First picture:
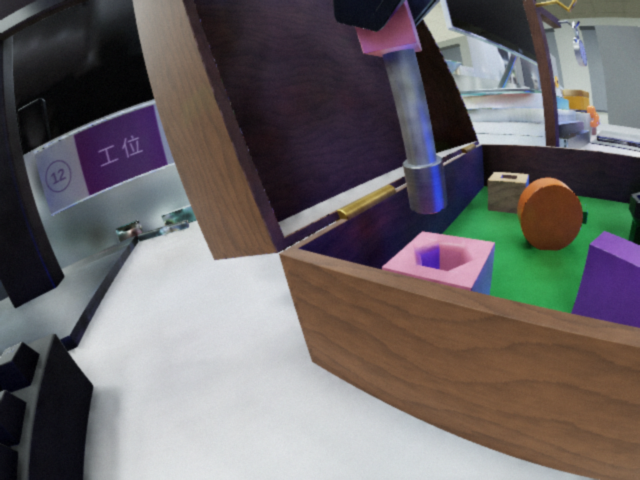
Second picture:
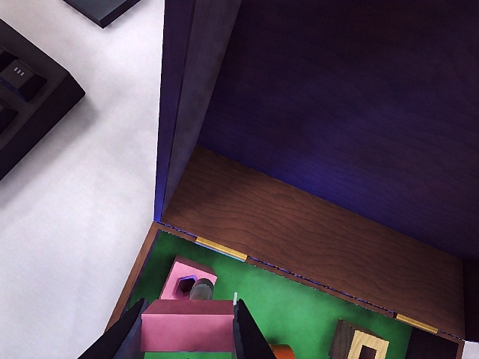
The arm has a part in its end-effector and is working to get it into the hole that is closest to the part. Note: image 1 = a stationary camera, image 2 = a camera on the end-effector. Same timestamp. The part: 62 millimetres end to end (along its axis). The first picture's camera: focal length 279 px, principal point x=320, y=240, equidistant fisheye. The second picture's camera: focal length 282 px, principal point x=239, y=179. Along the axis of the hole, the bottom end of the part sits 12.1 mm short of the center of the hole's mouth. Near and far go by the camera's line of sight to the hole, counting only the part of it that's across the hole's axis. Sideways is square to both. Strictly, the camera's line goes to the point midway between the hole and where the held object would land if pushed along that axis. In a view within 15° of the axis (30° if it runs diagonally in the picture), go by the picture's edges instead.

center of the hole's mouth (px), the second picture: x=188, y=291
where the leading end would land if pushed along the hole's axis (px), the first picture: x=430, y=242
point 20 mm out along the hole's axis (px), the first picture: x=440, y=185
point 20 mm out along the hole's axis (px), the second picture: x=188, y=301
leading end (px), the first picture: x=428, y=205
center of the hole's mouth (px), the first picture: x=442, y=254

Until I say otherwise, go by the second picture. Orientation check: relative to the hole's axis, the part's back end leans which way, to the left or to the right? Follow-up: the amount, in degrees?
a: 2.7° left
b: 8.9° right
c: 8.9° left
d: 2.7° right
c

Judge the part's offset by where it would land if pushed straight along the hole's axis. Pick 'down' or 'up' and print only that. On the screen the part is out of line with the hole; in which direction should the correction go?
down

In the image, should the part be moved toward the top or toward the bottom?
Bottom
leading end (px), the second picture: x=203, y=289
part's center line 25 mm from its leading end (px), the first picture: x=415, y=121

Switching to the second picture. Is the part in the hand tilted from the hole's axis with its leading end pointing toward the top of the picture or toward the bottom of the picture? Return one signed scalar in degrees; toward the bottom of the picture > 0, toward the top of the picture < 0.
2.3
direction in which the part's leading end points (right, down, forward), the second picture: [-0.04, 0.16, 0.99]
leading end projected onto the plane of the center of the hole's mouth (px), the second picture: x=201, y=283

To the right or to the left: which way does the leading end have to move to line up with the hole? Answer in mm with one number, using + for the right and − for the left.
-7.8

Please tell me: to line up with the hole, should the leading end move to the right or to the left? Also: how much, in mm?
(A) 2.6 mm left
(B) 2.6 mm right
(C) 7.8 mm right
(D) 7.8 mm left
D
